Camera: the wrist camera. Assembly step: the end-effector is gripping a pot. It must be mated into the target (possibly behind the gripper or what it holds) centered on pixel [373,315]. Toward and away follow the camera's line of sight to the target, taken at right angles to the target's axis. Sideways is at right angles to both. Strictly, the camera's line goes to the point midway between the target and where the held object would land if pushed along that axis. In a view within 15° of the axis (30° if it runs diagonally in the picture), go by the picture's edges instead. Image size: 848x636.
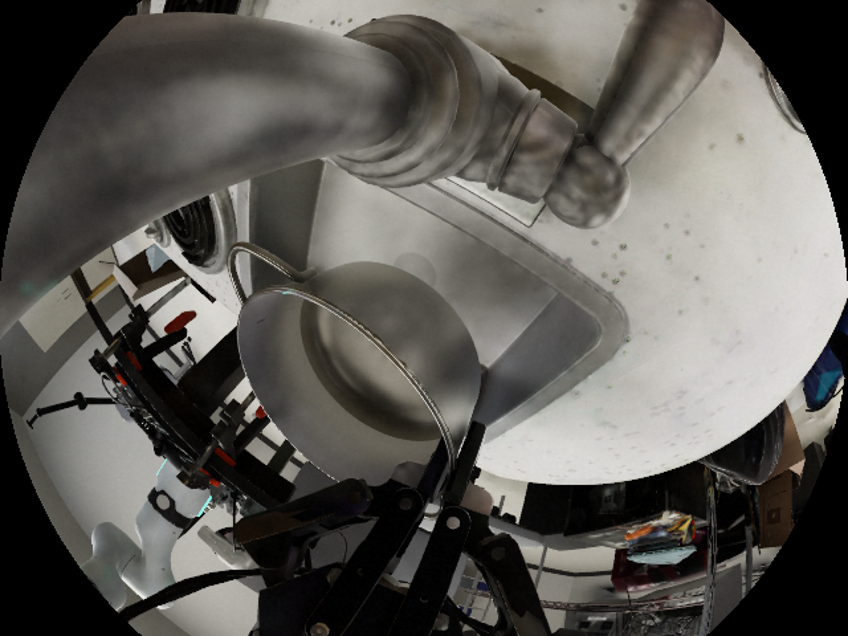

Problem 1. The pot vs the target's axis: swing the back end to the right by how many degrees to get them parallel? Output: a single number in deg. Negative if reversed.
9

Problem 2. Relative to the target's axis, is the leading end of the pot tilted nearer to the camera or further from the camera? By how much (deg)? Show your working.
If it were straight, the pot would be seen about 53° from end-on
It's seen about 46° from end-on
Its back end leans 53 - 46 = 7° nearer to the camera, so its leading end points further from the camera
Answer: 7° further

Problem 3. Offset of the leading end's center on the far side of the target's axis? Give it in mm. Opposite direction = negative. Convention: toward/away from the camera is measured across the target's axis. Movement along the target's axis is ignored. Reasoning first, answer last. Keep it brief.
Leading end at (389, 352), target at (373, 315)
Gap along the axis ≈ 14.2 mm
Pushed straight in, it lands at (398, 337)
Its miss has a component of 2.3 px further from the camera
Scale that way ≈ 1.03 px/mm
Offset = 2.3 / 1.03 = 2.2 mm
Answer: 2.2

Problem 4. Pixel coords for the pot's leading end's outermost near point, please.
(437, 296)

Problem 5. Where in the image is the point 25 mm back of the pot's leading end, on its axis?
(365, 375)

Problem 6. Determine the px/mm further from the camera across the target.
1.0

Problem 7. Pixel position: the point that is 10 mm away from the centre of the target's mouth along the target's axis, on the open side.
(365, 325)
